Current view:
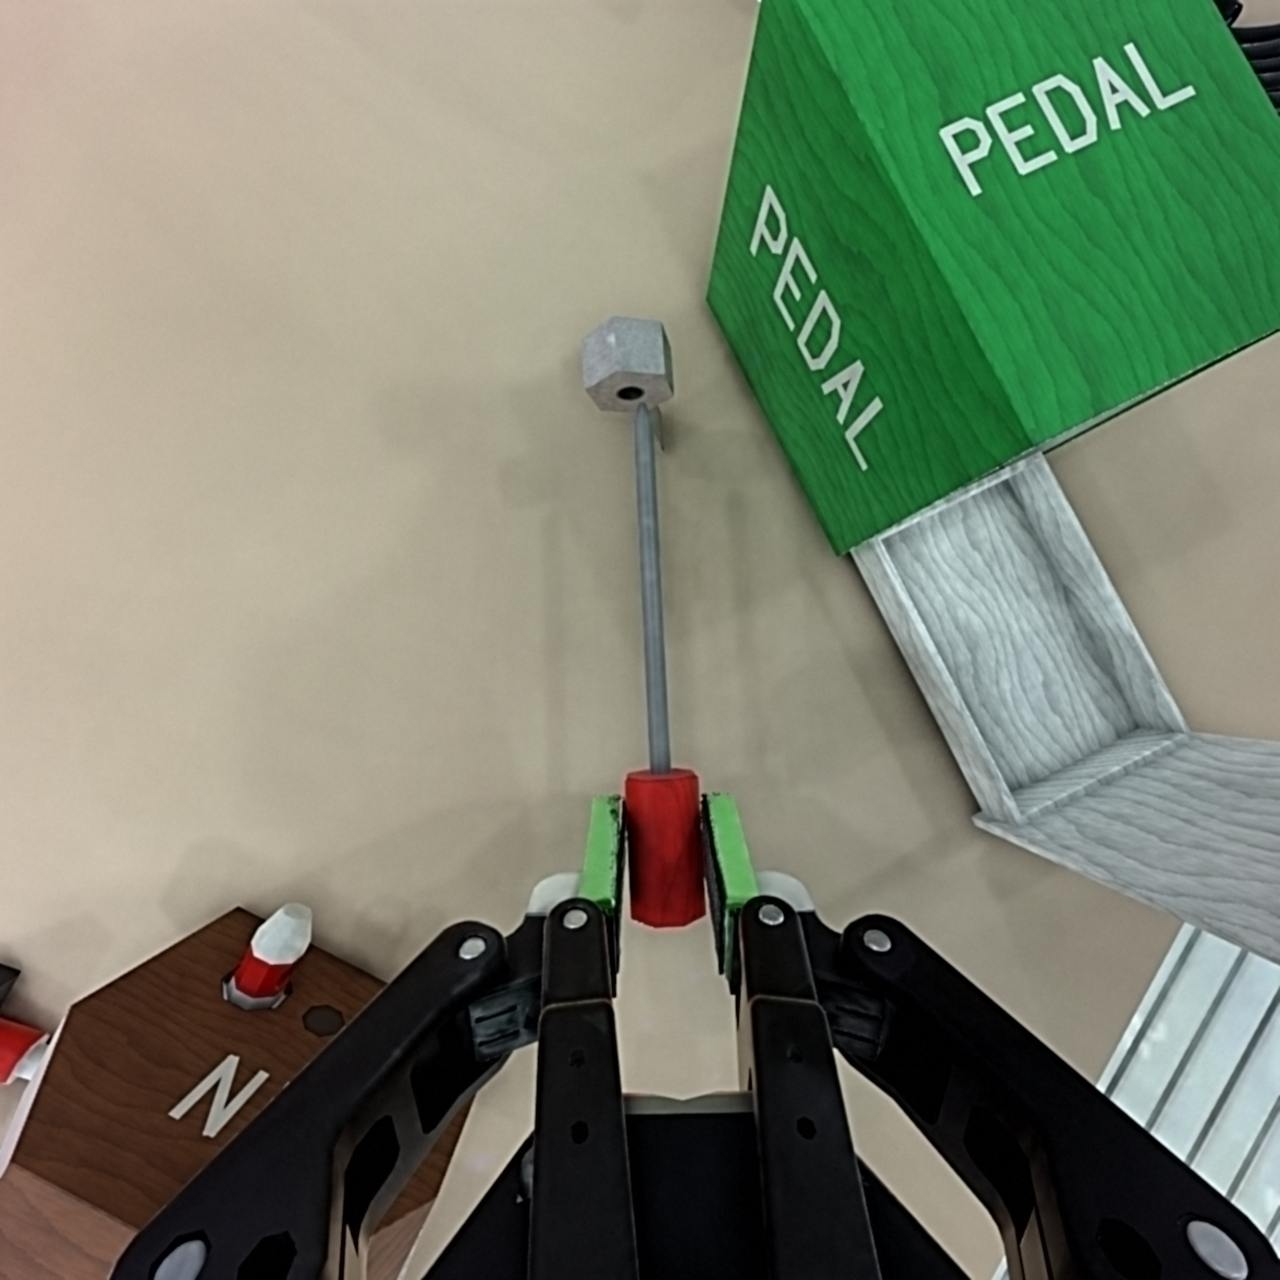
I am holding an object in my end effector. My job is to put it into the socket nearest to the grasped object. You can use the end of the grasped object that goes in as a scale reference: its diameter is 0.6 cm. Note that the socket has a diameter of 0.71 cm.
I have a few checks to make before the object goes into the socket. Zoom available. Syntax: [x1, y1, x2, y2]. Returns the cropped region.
[590, 350, 760, 520]
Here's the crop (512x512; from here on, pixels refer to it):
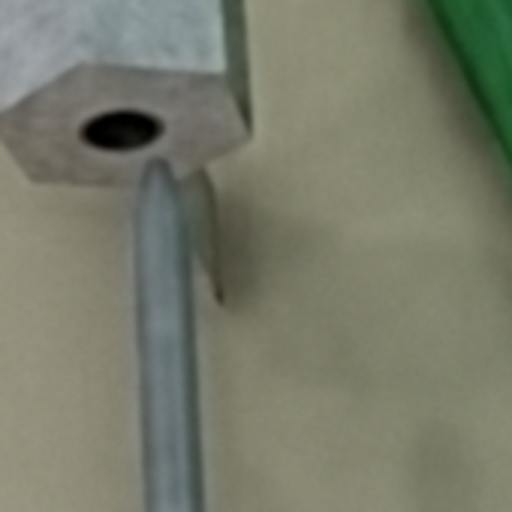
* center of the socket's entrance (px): (121,131)
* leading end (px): (156,160)
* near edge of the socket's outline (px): (119,112)
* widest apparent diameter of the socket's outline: 73 px
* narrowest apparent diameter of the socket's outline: 36 px
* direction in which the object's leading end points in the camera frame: [-0.05, -1.00, 0.08]
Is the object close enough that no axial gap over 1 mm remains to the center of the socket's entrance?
no
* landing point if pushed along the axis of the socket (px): (154,128)
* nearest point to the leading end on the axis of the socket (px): (123,164)
